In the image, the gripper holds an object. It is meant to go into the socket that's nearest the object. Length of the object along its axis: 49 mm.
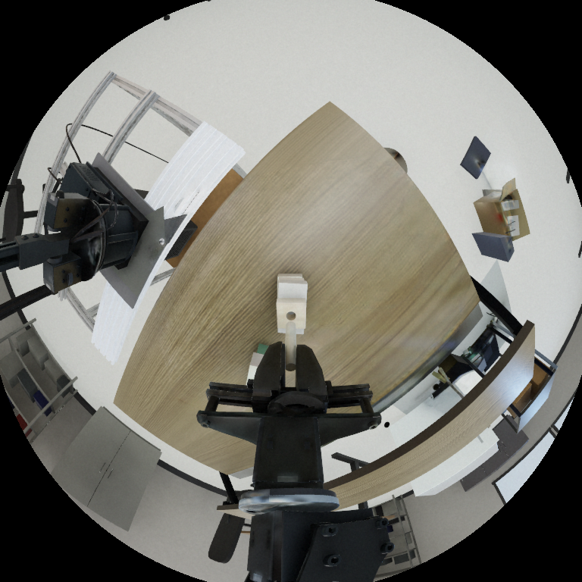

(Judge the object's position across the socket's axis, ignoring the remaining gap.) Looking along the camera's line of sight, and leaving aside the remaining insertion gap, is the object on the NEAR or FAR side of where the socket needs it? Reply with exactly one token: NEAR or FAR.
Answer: NEAR
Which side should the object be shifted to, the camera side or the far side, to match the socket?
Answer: The far side, 5 mm.
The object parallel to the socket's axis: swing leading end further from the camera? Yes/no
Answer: Yes
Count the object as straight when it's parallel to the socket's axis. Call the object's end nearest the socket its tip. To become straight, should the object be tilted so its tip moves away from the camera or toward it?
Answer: It should be tilted so its tip moves away from the camera.
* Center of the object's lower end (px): [290, 325]
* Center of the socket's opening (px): [291, 316]
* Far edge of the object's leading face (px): [290, 329]
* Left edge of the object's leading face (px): [285, 325]
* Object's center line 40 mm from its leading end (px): [290, 358]
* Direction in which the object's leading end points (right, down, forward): [0.00, -0.46, 0.89]
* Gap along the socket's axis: 31 mm
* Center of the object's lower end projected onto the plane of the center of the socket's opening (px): [291, 311]
